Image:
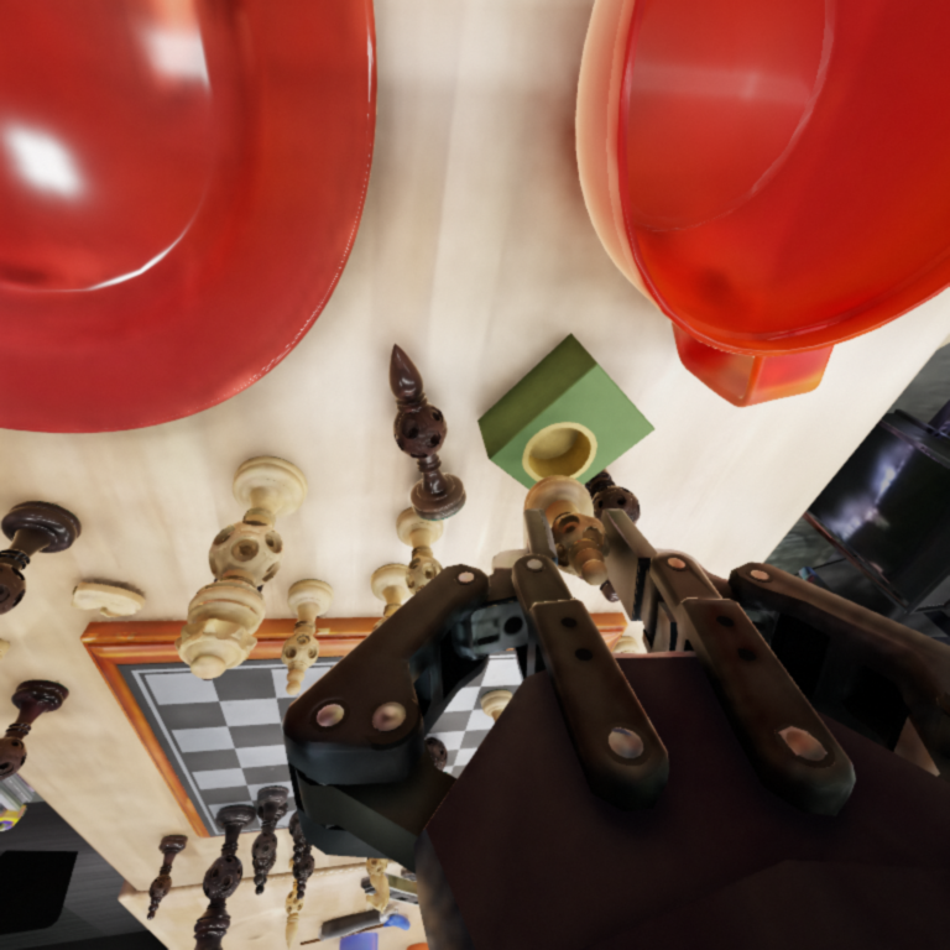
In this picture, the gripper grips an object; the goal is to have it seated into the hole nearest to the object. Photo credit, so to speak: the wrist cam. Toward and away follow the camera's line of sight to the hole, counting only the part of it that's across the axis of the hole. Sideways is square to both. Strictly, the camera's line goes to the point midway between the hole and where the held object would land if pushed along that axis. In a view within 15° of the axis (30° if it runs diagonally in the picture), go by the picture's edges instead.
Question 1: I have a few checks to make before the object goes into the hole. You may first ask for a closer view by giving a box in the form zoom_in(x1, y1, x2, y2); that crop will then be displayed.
zoom_in(390, 310, 770, 690)
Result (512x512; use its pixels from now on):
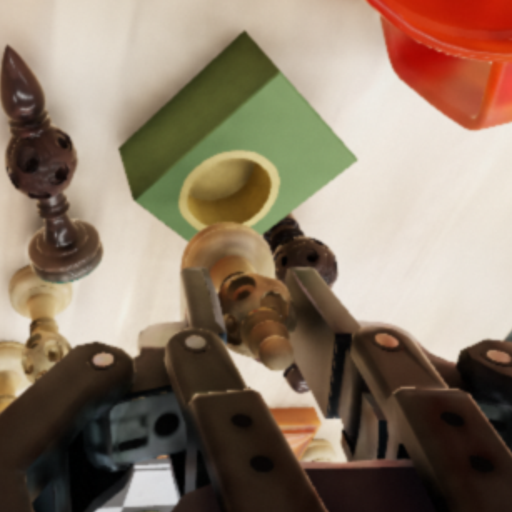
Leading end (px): [225, 264]
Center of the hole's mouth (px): [229, 194]
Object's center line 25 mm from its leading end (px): [241, 293]
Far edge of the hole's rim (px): [242, 223]
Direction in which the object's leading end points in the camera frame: [0.01, -0.25, 0.97]
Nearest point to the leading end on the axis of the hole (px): [255, 246]
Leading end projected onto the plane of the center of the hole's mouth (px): [203, 212]
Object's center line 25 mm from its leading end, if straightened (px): [250, 322]

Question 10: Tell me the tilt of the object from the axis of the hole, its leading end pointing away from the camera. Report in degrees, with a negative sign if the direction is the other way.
25

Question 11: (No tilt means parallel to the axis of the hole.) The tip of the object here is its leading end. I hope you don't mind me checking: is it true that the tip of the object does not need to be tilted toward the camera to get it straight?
No

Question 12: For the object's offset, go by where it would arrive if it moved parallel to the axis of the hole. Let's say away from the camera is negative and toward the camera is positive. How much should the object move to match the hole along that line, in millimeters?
+2 mm

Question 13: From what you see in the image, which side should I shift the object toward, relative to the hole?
The right

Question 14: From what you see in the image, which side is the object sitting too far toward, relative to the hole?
The left
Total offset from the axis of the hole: 11 mm
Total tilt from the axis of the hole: 25°
